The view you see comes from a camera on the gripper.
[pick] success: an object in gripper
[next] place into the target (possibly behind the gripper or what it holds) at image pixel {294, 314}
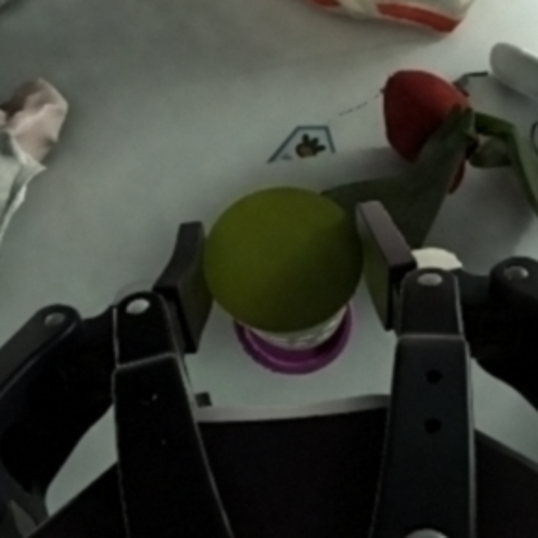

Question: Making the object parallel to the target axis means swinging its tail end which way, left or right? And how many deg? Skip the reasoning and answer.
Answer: right, 10 deg
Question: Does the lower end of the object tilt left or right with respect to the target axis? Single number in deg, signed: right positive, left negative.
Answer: 10
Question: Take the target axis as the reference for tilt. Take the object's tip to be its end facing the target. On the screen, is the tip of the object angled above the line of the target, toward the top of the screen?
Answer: No
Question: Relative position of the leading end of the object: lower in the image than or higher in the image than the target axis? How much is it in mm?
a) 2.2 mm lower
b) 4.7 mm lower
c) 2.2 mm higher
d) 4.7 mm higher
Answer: c
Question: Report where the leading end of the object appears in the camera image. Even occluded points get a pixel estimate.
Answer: (295, 305)
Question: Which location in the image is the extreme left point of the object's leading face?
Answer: (249, 305)
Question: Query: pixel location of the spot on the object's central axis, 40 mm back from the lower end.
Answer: (290, 265)
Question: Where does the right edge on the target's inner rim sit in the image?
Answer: (345, 314)
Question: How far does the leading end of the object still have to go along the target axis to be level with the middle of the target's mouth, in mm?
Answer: Can't tell exactly from nearly end-on: roughly 0 to 14 mm. A look from the side would settle it.
